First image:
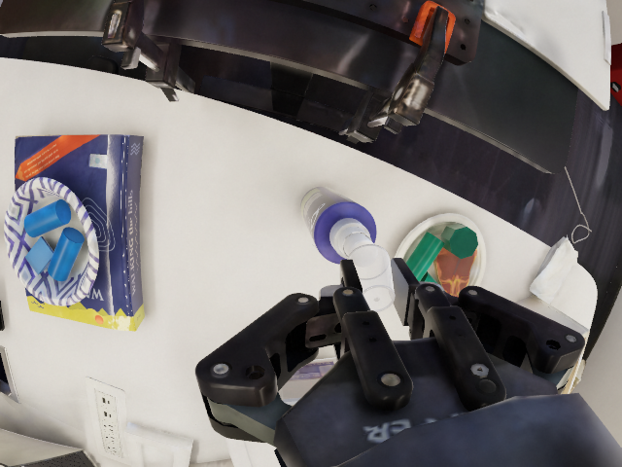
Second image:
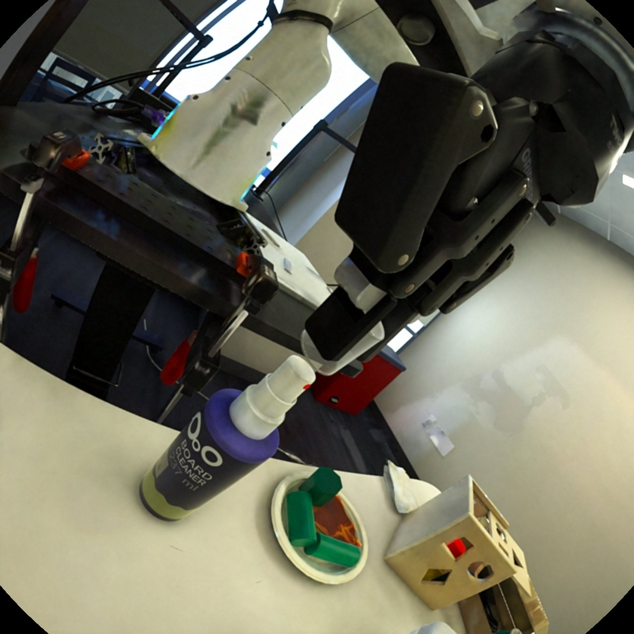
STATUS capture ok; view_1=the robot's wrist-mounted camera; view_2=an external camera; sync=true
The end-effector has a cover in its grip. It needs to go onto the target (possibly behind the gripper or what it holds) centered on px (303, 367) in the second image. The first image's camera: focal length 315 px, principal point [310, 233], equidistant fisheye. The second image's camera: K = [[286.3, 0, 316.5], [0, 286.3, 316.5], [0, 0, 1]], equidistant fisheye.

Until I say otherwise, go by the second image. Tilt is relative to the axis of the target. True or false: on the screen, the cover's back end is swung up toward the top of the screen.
False

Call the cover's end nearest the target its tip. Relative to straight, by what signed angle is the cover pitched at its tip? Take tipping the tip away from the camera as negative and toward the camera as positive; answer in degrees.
-14°

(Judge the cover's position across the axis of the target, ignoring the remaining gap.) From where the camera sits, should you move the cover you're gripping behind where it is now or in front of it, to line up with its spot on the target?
Behind

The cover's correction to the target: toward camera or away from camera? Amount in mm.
Away from camera, 1.8 mm.
